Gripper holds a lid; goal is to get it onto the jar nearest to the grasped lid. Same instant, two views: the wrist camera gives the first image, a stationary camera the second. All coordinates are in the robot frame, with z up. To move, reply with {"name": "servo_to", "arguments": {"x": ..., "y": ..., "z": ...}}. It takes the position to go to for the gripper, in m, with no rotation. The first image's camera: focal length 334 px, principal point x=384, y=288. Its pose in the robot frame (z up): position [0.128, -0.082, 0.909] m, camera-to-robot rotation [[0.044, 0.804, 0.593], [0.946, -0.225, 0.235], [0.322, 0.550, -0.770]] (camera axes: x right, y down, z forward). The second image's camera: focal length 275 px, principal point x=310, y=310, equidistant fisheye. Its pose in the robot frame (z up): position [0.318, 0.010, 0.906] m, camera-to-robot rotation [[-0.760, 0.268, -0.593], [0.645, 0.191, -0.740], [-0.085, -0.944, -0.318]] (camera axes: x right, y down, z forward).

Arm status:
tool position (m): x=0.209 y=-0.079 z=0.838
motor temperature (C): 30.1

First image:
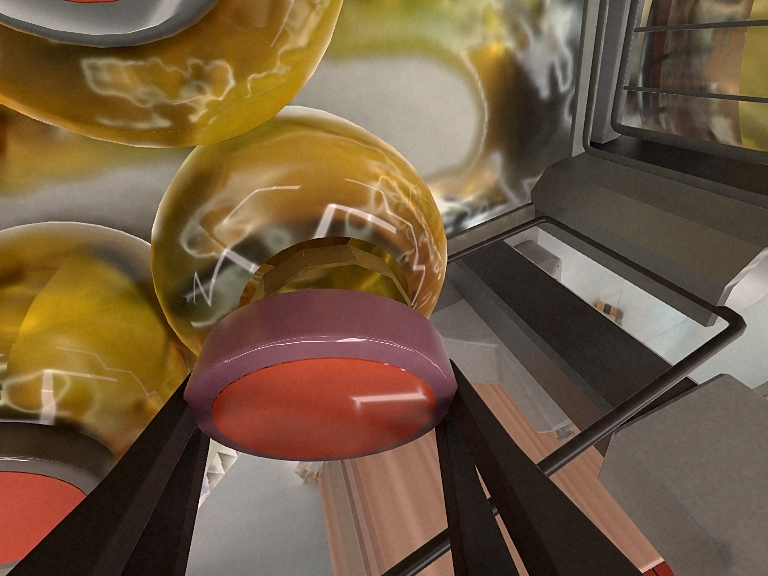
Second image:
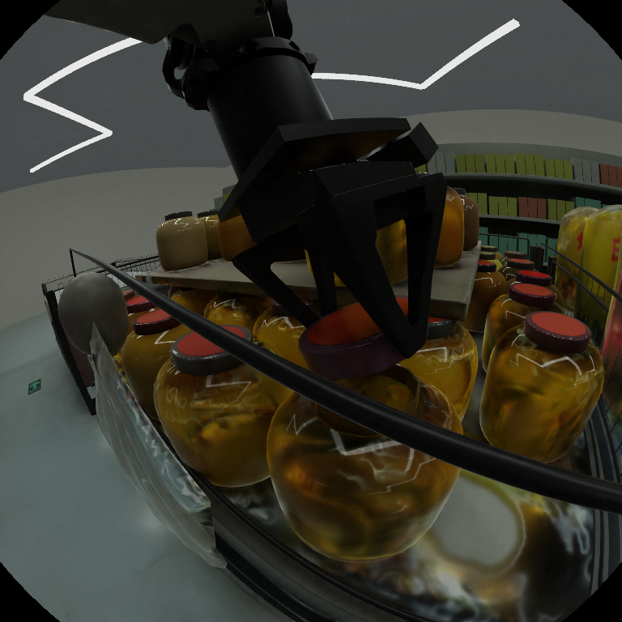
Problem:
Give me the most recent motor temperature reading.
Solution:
30.1 C
